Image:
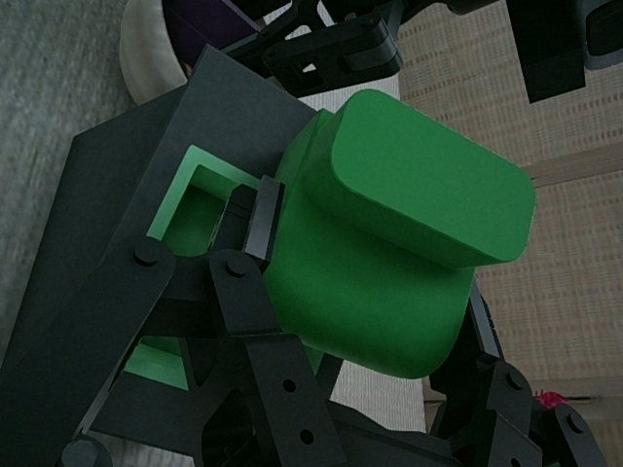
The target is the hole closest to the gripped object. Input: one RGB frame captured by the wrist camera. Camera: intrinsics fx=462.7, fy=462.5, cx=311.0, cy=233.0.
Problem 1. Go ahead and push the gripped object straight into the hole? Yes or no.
No. Swing the gripped object's back end 6° toward the bottom of the picture and 5° to the far side, pivoting on its leading end. Shift the gripped object 12.0 mm toward the bottom of the picture and 30.0 mm to the near side. Then slide it straight in.
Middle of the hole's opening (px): (245, 289)
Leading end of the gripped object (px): (335, 261)
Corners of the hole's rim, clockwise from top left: (197, 162), (353, 242), (291, 408), (109, 348)
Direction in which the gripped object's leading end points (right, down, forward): [-0.33, 0.17, 0.93]
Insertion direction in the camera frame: [-0.42, 0.05, 0.91]
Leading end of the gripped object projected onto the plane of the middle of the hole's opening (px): (326, 261)
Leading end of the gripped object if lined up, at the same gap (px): (251, 290)
